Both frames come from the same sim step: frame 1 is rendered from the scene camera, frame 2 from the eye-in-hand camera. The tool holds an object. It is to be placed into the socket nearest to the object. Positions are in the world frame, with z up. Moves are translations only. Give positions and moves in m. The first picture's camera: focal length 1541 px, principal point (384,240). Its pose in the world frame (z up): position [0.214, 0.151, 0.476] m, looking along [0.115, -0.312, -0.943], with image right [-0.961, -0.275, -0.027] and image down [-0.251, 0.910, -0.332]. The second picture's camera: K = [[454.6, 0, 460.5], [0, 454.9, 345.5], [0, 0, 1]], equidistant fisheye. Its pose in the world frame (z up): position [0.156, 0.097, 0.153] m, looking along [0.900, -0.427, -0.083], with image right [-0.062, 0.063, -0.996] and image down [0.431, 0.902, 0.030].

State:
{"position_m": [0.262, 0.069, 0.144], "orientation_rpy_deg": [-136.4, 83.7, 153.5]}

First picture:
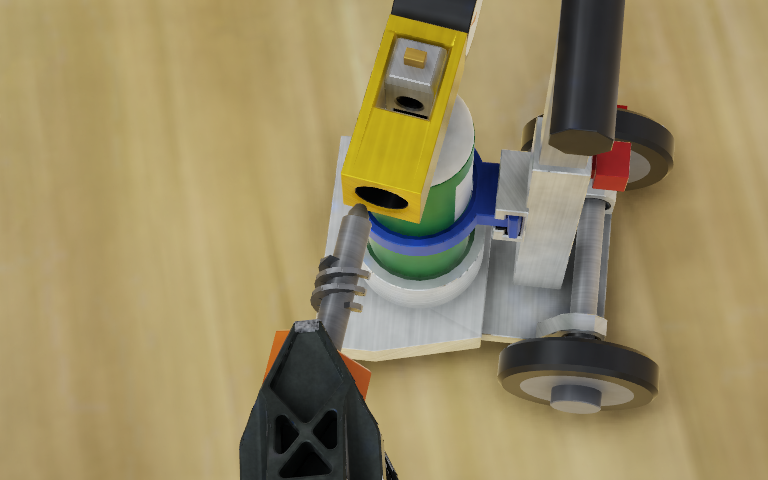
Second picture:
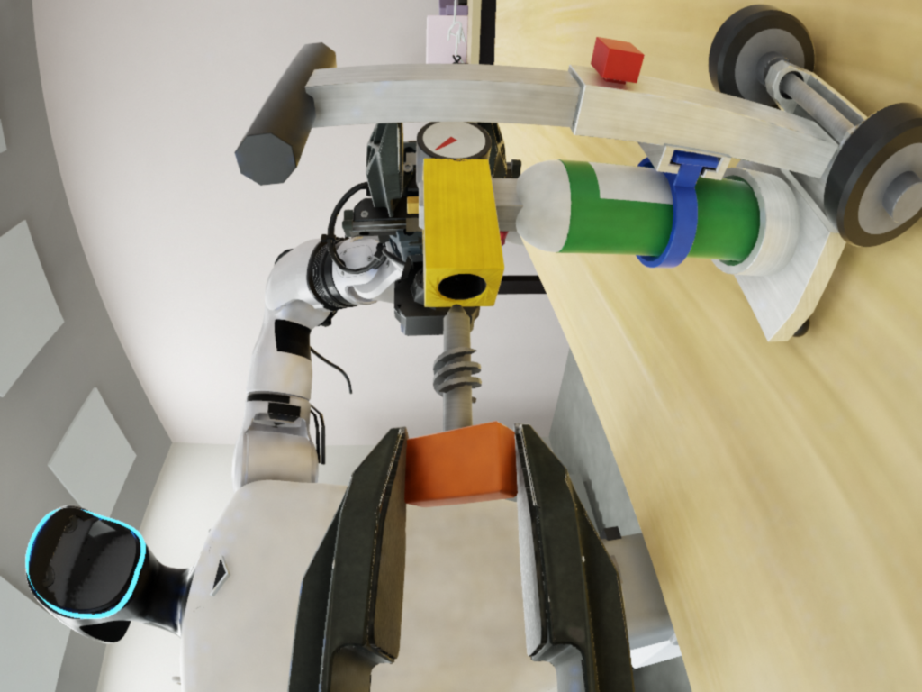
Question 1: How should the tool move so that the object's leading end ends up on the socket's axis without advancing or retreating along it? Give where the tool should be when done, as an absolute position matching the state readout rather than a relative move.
[0.258, 0.069, 0.143]

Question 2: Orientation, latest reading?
[-136.4, 83.7, 153.5]

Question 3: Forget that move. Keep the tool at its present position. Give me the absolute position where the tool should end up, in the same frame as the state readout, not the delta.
[0.262, 0.069, 0.144]
